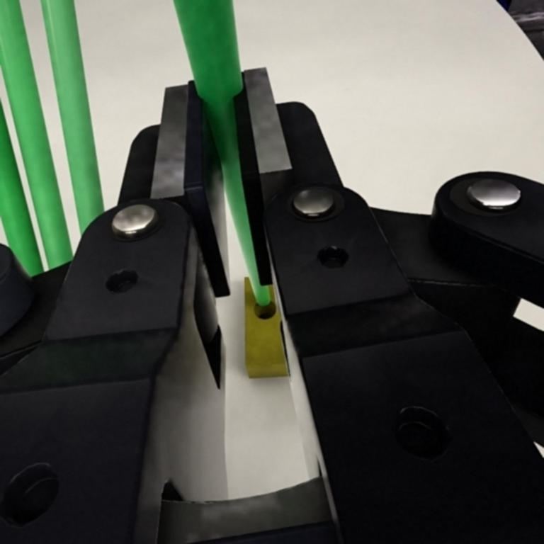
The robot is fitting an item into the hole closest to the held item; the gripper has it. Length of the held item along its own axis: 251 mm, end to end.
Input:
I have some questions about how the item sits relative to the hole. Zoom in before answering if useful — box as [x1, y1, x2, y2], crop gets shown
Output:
[220, 240, 320, 340]
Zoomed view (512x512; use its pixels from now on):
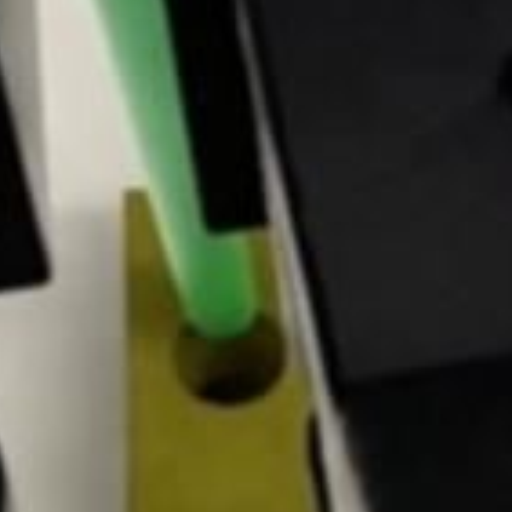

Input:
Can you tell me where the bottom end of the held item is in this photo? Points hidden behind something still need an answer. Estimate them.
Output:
[221, 304]

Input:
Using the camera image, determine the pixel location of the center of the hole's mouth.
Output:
[229, 354]

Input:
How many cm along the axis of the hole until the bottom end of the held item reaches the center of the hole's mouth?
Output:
0.50 cm

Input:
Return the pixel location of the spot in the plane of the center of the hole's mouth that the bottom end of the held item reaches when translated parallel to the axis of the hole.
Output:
[224, 323]

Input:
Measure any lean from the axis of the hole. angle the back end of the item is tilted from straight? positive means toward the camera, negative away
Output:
+15°

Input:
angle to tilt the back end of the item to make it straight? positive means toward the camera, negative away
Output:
-15°

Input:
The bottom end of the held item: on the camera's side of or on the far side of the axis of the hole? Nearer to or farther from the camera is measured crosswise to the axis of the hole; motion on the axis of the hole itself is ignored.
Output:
Far side
